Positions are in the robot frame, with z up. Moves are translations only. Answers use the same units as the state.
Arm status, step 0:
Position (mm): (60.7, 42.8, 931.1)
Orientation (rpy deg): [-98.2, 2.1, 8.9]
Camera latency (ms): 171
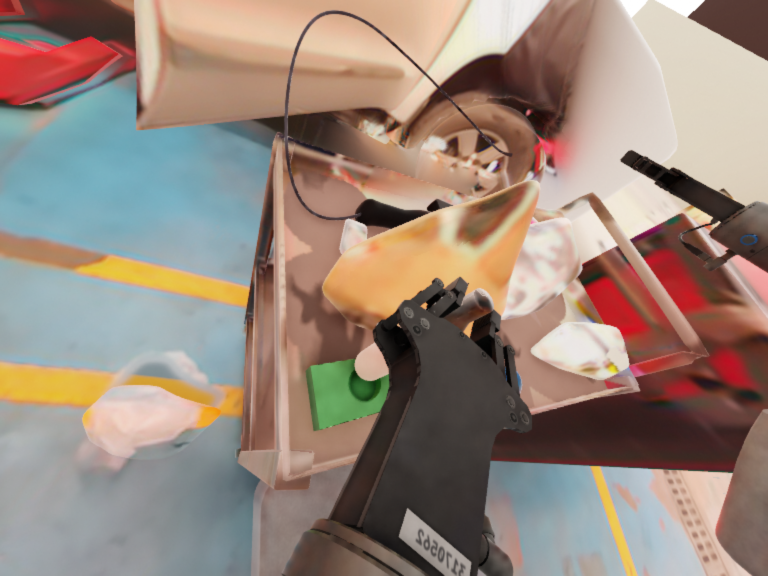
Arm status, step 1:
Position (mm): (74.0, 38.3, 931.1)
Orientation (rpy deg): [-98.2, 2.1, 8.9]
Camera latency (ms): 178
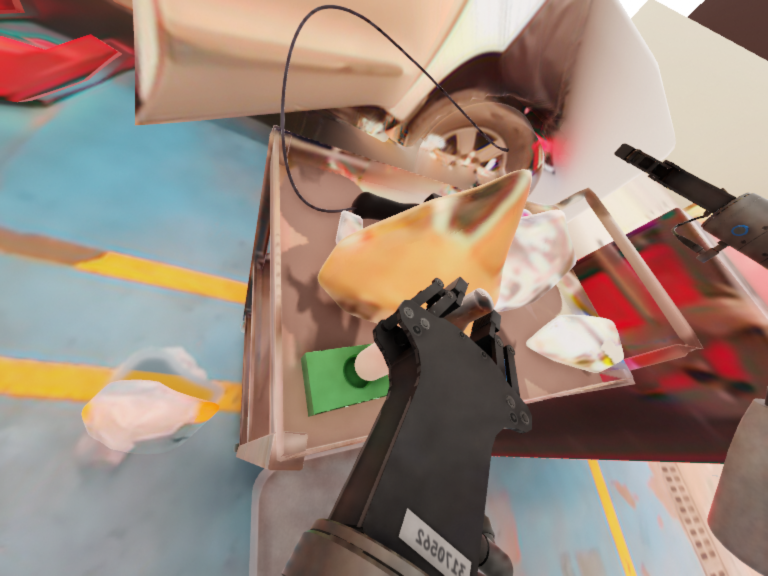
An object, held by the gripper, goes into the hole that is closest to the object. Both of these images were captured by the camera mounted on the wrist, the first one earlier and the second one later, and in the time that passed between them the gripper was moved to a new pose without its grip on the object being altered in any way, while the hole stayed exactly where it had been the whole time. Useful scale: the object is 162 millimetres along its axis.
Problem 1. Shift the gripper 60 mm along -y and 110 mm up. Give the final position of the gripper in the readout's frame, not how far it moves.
(74.0, -21.7, 1041.1)
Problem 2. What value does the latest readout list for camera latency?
178 ms
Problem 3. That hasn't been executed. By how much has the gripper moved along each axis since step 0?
(13.3, -4.5, 0.0)
